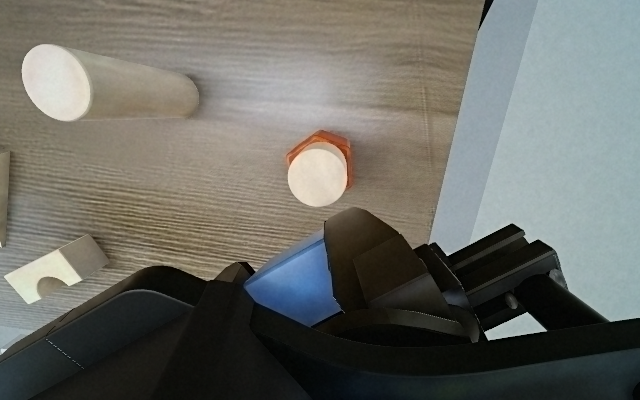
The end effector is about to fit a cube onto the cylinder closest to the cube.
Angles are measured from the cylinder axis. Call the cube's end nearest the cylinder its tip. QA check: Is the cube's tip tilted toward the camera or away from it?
The tip is tilted 14.1° away from the camera.
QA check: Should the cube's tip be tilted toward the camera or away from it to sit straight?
The tip should be tilted 14.1° toward the camera.
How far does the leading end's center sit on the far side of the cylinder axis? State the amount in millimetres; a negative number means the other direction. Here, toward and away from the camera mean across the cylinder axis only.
+26
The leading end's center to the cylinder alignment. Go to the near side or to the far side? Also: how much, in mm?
near side, 26 mm
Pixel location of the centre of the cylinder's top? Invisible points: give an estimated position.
(317, 178)
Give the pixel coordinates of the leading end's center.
(318, 272)
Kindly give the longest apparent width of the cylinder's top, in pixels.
60 px
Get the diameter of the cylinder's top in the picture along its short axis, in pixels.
58 px
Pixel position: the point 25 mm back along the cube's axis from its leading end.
(308, 298)
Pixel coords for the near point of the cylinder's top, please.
(323, 149)
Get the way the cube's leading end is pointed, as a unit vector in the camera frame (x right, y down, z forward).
[0.11, -0.06, 0.99]
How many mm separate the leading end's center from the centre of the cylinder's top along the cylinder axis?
37 mm
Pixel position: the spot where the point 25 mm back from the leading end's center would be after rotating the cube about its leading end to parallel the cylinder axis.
(311, 317)
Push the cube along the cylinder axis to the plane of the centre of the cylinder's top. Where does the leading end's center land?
(324, 232)
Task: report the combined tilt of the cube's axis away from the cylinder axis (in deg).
14.8°
